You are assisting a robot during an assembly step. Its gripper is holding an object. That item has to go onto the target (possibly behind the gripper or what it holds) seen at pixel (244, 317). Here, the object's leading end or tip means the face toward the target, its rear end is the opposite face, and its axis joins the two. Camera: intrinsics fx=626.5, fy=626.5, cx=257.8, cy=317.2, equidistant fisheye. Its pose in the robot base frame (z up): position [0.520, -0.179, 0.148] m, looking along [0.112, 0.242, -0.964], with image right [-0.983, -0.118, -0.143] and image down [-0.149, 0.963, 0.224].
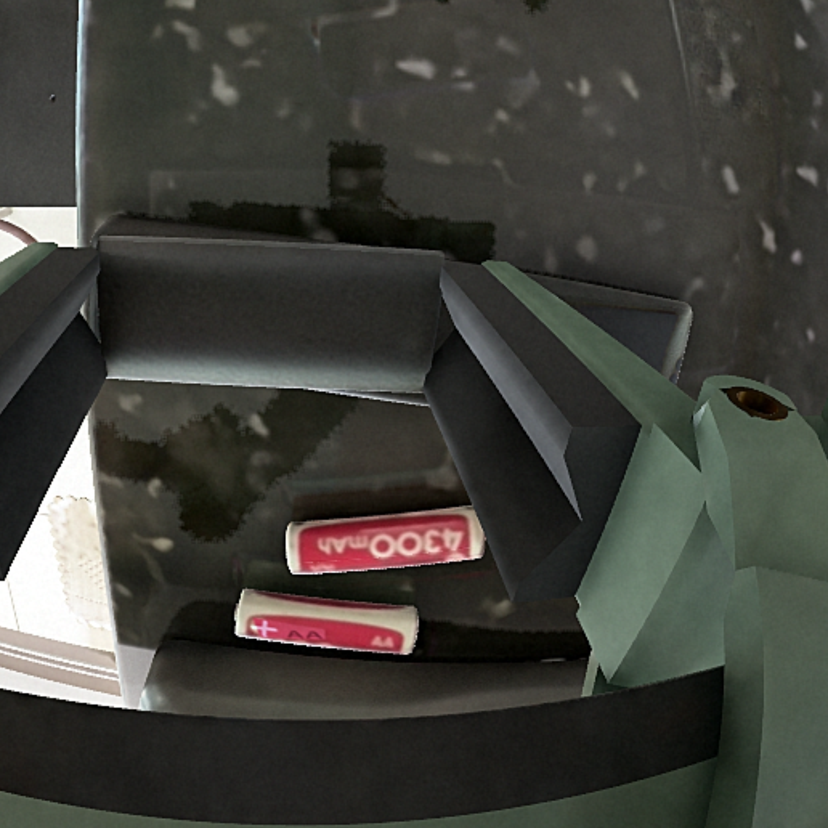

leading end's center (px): [268, 315]
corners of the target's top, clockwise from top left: [89, 232], [426, 279], [403, 404], [82, 351]
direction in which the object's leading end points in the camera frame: [0.03, -0.37, 0.93]
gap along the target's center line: 36.3 mm
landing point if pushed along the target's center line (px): [290, 278]
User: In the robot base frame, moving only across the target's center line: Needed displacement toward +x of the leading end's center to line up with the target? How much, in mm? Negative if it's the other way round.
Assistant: 8.8
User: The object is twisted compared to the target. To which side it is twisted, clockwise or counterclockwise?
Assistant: Counterclockwise
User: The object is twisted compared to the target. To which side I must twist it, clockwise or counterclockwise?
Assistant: Clockwise
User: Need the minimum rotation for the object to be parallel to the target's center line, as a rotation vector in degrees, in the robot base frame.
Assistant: [8, 8, 0]
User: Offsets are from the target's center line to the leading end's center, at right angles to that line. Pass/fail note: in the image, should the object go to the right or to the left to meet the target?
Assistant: To the left
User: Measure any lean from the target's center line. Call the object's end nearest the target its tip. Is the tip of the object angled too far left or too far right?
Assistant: Too far left
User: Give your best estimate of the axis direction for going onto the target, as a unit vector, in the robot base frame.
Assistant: [0.00, 0.00, -1.00]
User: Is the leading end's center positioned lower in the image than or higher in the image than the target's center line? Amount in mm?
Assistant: 9.0 mm higher
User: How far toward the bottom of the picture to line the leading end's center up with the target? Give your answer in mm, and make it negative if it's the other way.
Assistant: 9.0
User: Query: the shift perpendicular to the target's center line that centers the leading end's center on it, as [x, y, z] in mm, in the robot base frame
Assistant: [8.8, 10.1, 0.0]
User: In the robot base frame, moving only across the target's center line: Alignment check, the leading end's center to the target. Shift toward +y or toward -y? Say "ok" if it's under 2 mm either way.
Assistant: +y
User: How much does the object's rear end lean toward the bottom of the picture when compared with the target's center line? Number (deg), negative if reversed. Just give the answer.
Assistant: 9
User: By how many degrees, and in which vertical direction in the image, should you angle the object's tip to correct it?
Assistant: 9° down
